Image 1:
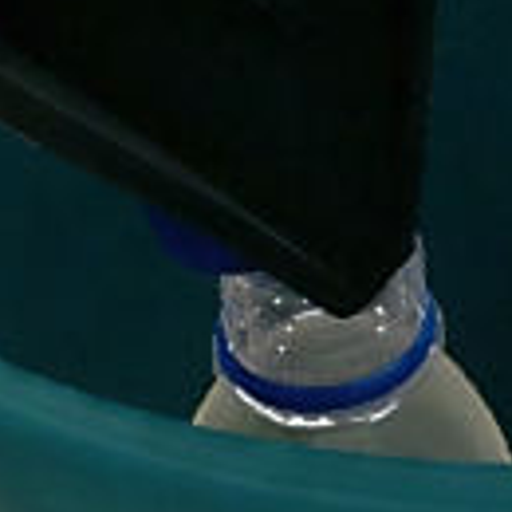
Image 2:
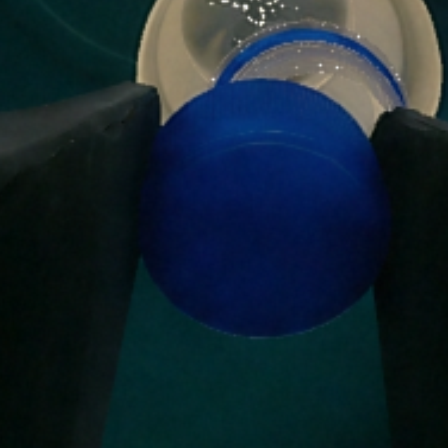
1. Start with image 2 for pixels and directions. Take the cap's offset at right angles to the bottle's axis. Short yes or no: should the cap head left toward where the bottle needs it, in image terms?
No
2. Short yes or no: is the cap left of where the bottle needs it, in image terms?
Yes
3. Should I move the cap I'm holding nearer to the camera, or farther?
I should move it nearer.
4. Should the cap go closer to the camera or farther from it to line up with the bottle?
Closer
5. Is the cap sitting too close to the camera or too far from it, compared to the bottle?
Too far
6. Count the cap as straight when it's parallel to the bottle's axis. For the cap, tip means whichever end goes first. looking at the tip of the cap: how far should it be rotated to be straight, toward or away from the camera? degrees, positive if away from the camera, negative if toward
+10.9°
